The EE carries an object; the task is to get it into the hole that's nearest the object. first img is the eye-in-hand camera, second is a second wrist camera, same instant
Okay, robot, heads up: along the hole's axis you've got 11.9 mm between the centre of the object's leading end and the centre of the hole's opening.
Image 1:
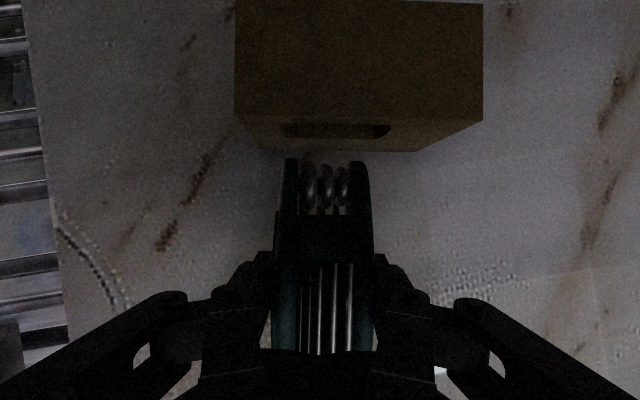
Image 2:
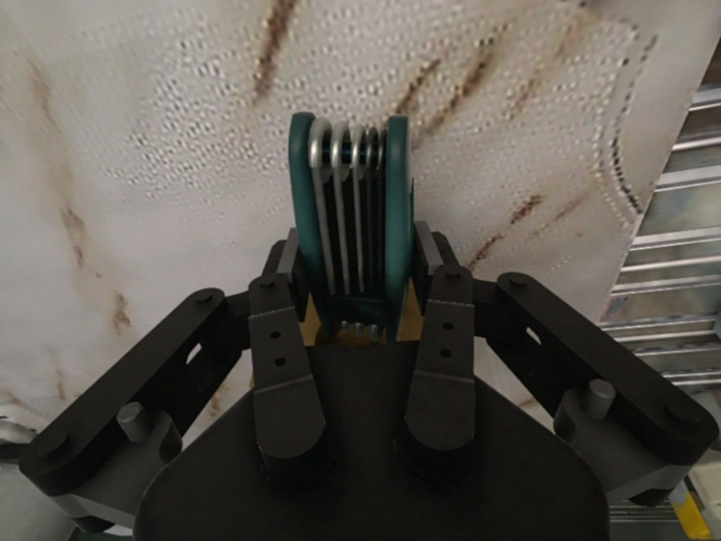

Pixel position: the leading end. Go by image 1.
(323, 159)

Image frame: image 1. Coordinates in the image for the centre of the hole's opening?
(334, 131)

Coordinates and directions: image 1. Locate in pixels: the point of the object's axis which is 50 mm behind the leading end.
(321, 277)

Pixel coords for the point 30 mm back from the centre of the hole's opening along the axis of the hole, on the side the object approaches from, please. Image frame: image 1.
(333, 202)

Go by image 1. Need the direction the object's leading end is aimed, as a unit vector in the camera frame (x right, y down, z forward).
[0.02, -1.00, 0.03]

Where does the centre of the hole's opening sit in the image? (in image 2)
(356, 345)

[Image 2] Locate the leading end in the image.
(363, 331)

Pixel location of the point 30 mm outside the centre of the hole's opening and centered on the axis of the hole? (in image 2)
(352, 310)

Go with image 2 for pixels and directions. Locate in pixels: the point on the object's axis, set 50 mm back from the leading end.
(359, 262)

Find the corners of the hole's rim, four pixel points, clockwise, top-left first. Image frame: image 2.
(317, 322), (398, 322), (400, 370), (310, 370)

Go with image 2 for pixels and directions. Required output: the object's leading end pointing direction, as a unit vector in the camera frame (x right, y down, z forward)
[0.04, 0.69, 0.73]

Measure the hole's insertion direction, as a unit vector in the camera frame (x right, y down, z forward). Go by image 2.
[0.05, 0.69, 0.72]

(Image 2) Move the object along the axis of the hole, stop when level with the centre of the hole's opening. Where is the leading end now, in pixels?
(364, 344)

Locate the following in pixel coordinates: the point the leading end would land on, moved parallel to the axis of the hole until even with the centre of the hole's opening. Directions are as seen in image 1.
(324, 132)

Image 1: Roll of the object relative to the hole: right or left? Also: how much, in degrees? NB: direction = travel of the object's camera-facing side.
Right, 8°

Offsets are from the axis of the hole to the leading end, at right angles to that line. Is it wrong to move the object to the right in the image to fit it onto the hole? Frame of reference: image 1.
No

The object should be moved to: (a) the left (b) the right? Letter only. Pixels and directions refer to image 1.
b

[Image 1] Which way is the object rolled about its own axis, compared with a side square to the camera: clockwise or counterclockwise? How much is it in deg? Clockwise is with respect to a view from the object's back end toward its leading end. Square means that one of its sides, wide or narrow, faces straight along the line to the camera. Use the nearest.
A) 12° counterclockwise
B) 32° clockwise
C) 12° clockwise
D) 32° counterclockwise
C

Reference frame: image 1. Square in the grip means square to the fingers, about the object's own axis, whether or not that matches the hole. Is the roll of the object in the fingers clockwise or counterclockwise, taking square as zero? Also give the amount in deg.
Clockwise, 12°
